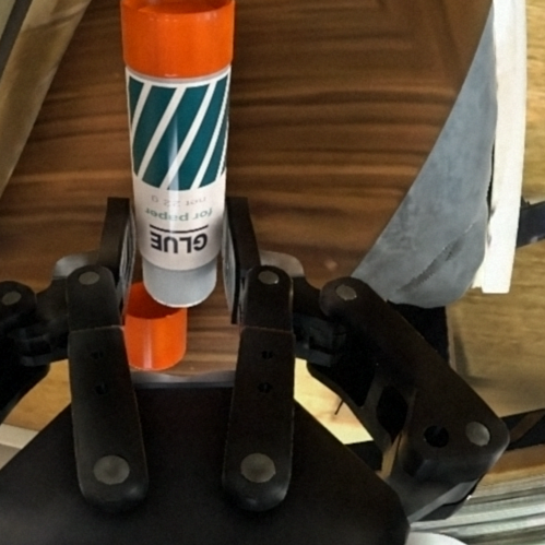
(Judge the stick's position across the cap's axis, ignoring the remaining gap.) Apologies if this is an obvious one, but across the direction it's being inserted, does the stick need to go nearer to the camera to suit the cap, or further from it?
further

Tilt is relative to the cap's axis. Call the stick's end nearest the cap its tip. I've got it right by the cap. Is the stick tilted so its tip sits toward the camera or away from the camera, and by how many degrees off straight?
Tip away from the camera, 13°

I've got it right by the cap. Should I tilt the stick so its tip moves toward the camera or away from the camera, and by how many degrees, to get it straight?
Tip toward the camera, 13°

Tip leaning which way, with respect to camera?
Away from the camera.

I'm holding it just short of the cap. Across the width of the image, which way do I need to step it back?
To the left.

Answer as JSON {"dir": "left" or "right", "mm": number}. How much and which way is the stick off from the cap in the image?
{"dir": "right", "mm": 10}
